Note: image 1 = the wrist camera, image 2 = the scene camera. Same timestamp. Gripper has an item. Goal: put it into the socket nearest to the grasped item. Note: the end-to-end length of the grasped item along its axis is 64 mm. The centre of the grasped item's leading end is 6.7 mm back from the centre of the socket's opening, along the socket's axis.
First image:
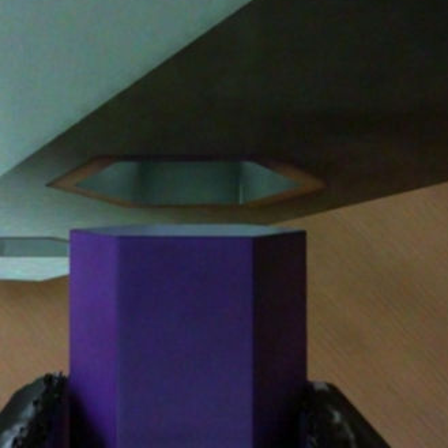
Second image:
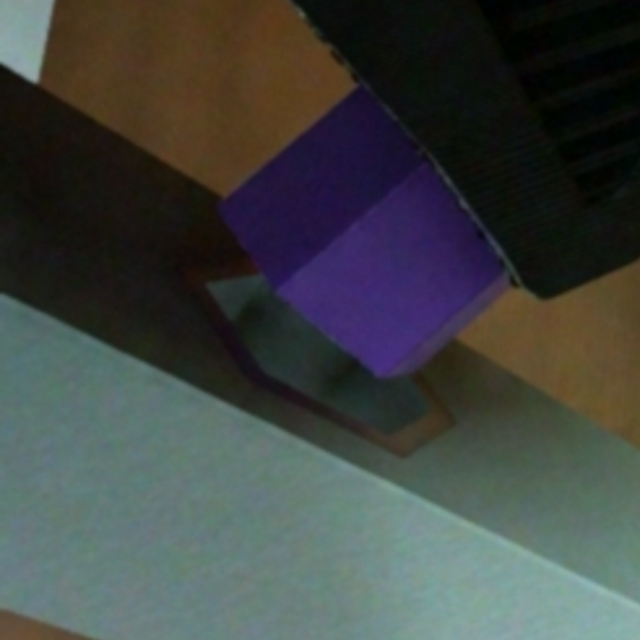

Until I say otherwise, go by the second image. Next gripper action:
Swing the item's tail end 8° to the left and 9° nearer to the camera, pivoting on its leading end. Move the item 4.5 mm to the right and 4.4 mm further from the camera. Then slide it straight in.
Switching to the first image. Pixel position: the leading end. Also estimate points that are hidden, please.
(187, 229)
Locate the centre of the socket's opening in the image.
(187, 185)
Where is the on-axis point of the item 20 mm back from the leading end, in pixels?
(187, 395)
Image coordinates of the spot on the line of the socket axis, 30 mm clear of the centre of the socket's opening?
(186, 426)
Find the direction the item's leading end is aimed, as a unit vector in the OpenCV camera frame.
[0.00, -1.00, 0.01]
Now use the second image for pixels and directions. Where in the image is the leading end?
(320, 296)
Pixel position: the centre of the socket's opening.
(327, 351)
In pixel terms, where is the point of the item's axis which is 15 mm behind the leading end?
(420, 209)
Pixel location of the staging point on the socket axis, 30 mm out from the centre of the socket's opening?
(486, 164)
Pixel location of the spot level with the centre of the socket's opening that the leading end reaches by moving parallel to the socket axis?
(283, 338)
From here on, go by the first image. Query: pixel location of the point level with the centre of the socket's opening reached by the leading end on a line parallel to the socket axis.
(187, 174)
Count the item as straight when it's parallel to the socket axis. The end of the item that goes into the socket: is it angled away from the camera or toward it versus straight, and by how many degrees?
Toward the camera, 12°
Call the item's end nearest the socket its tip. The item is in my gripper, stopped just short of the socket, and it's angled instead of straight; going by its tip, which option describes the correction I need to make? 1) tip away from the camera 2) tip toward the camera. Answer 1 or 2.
1
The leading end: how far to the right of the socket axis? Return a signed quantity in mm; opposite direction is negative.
0.0
